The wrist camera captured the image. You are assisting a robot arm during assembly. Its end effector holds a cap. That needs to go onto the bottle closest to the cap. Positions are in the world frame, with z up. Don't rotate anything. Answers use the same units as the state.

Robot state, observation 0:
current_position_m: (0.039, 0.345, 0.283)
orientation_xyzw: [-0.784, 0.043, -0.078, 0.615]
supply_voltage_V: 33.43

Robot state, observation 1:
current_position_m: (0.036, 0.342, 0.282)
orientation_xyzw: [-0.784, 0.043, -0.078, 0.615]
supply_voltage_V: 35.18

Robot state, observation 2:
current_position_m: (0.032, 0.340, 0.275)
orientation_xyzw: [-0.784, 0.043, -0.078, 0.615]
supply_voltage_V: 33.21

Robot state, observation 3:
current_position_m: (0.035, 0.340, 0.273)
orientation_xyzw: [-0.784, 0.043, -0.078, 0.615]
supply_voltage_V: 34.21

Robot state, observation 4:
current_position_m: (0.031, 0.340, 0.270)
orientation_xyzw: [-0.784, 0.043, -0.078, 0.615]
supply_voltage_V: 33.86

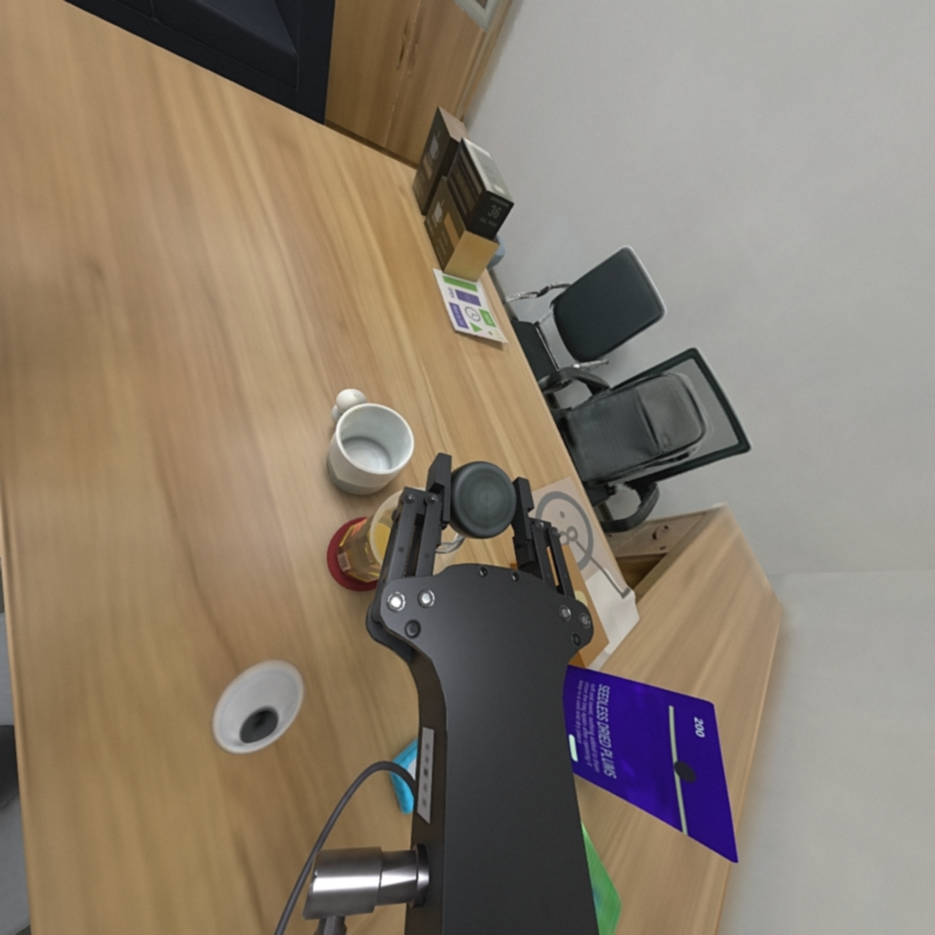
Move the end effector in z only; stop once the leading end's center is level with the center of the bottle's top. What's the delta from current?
(0.000, 0.000, -0.037)
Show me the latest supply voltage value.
33.86 V
